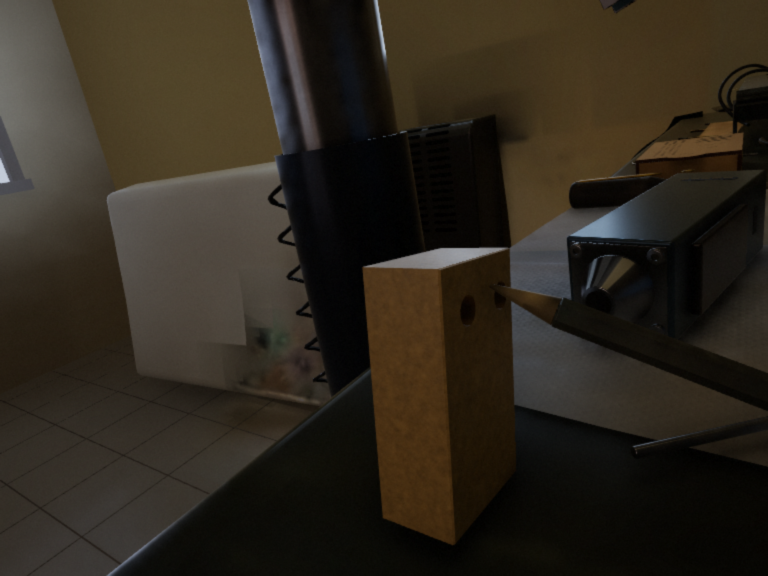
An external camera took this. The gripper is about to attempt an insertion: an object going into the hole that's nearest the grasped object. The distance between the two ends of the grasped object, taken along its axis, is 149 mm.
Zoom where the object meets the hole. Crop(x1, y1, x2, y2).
crop(440, 160, 640, 360)
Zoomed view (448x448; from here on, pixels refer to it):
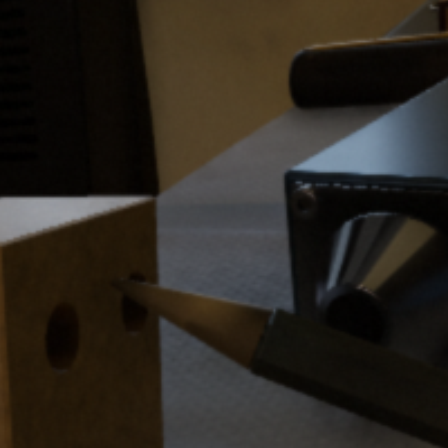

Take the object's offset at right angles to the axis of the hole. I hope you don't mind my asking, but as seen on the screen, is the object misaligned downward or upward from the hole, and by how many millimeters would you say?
Upward, 6.3 mm

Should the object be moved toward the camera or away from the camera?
toward the camera

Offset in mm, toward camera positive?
-1.5 mm

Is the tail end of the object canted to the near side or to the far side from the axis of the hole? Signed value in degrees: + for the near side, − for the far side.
-17.2

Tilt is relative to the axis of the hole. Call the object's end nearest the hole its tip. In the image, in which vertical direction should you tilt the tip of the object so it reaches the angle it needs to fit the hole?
Down

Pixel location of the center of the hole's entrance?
(63, 337)

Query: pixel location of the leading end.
(111, 281)

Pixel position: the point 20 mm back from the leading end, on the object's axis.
(299, 352)

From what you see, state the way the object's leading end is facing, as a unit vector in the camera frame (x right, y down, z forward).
[-0.88, -0.36, 0.32]

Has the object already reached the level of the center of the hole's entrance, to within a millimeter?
No

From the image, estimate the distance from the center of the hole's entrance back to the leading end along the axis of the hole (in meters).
0.0046 m

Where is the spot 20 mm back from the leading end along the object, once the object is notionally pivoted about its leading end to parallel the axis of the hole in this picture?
(305, 290)

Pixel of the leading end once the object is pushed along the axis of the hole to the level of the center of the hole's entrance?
(72, 279)
